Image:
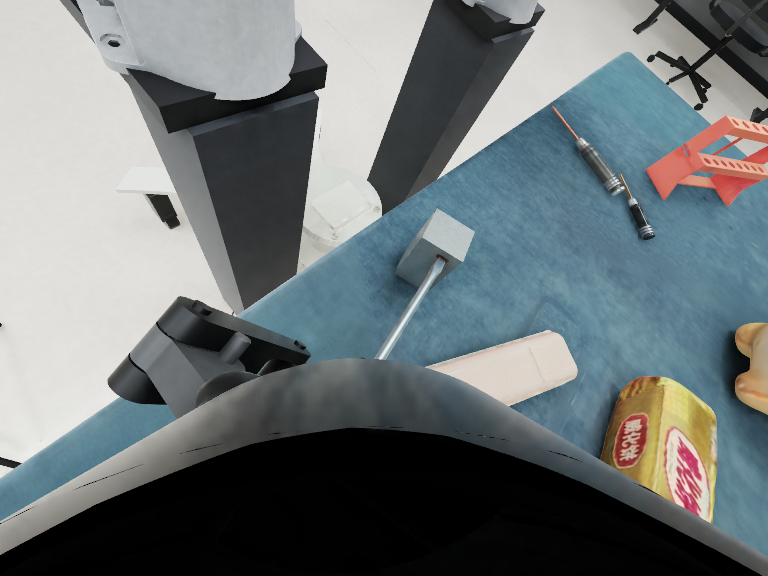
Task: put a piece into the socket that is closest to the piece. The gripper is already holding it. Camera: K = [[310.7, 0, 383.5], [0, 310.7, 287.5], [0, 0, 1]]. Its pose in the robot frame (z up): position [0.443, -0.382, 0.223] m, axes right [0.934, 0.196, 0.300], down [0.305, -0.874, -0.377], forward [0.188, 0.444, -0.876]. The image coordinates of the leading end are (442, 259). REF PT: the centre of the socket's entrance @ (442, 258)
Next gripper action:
Swing the piece's back end 5.4 deg right and 7.7 deg away from the camera, pivoting on its leading end. Then slide it straight in.
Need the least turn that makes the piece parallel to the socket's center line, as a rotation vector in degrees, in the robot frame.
[6, -1, 7]
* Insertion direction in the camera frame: [0.41, -0.78, 0.48]
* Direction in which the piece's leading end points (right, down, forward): [0.48, -0.66, 0.57]
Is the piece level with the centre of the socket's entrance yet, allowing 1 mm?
Yes
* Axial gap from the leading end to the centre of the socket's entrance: 0.7 mm
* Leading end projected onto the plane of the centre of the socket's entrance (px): (442, 258)
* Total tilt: 9.4 deg
